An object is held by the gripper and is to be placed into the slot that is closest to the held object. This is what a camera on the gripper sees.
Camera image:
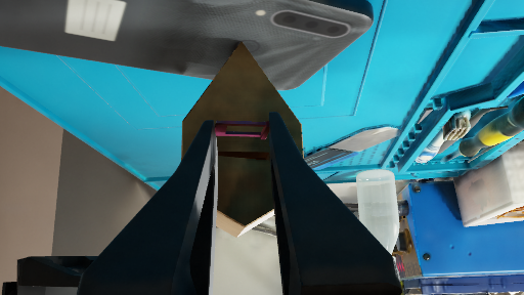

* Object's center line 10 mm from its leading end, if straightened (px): (242, 127)
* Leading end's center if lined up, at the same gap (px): (247, 146)
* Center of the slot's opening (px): (244, 155)
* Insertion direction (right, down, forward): [-0.16, 0.30, 0.94]

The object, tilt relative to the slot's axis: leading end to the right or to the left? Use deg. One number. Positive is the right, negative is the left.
0

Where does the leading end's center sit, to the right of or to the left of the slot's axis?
Left
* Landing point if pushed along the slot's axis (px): (236, 145)

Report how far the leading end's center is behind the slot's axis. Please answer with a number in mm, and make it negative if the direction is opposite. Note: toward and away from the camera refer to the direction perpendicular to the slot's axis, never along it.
+2.6

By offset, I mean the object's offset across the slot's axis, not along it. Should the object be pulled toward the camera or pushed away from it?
pulled
